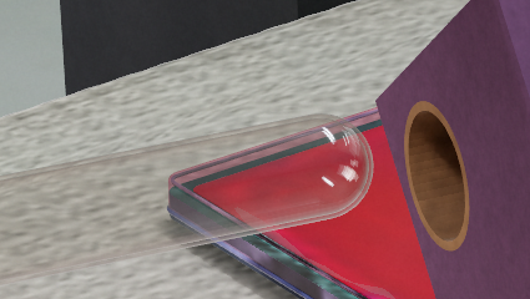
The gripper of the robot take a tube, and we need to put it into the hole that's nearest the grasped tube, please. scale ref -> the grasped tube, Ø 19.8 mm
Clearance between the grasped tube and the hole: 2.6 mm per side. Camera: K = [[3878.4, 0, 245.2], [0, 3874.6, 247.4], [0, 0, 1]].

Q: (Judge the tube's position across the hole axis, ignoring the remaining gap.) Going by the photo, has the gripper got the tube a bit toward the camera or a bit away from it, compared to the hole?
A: A bit toward the camera, 1.4 mm.
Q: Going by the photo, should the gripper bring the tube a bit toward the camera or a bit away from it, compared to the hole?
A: A bit away from the camera, 1.4 mm.
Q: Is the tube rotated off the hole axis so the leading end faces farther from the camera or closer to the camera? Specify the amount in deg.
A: 7 degrees closer
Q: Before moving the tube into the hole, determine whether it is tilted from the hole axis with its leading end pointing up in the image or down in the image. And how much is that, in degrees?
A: 1 degree down
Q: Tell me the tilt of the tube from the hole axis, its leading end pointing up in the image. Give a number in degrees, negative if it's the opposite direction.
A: -1
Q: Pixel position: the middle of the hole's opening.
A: (436, 176)
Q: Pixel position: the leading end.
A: (370, 156)
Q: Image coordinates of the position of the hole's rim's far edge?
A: (412, 181)
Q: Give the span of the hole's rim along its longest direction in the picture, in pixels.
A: 133
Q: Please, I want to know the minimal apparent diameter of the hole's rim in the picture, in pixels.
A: 50
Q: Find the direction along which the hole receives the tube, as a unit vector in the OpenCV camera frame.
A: [0.92, -0.20, 0.33]
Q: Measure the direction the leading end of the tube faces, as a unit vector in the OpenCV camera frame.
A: [0.96, -0.20, 0.21]
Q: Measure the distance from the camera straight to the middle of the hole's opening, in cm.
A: 73.1 cm
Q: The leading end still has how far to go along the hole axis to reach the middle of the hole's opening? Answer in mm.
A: 12.7 mm
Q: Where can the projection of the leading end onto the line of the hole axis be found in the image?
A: (374, 189)
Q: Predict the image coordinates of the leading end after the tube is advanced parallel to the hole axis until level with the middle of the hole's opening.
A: (432, 143)
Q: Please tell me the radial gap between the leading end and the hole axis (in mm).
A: 6.3
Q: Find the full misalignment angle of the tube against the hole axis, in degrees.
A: 7
